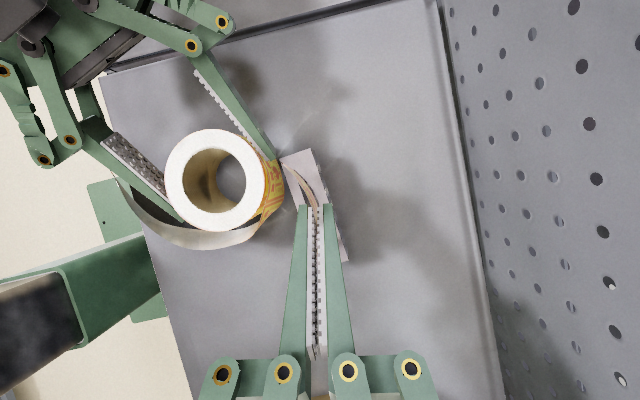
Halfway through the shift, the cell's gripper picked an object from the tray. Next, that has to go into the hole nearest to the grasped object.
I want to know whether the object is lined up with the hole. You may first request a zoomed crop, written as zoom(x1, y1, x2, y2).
zoom(250, 120, 400, 270)
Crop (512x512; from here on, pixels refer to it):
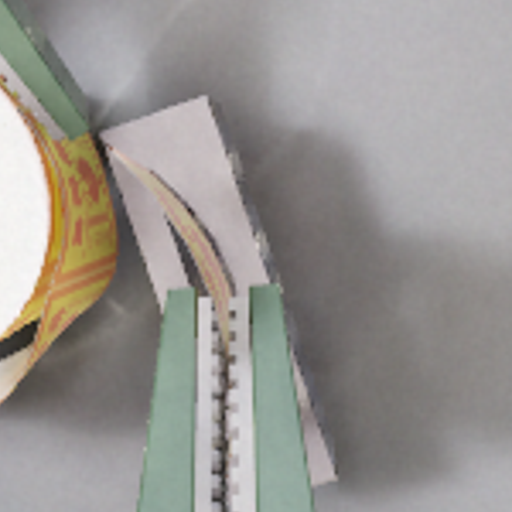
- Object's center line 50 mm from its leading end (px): (189, 308)
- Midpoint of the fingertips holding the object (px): (228, 347)

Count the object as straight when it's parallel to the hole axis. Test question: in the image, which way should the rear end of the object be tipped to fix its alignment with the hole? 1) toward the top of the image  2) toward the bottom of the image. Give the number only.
2

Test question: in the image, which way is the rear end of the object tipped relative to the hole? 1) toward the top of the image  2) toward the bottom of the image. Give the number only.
1
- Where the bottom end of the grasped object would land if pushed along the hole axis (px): (214, 282)

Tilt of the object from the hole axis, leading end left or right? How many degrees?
Left, 1.6 degrees
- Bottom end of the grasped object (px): (210, 290)

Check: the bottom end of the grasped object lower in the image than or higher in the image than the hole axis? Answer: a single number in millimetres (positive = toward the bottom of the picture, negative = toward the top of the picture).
-1
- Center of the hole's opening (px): (212, 285)

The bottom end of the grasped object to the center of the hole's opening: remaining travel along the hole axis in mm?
Hard to tell when looking along the axis: probably 5 to 26 mm. A side view would help.
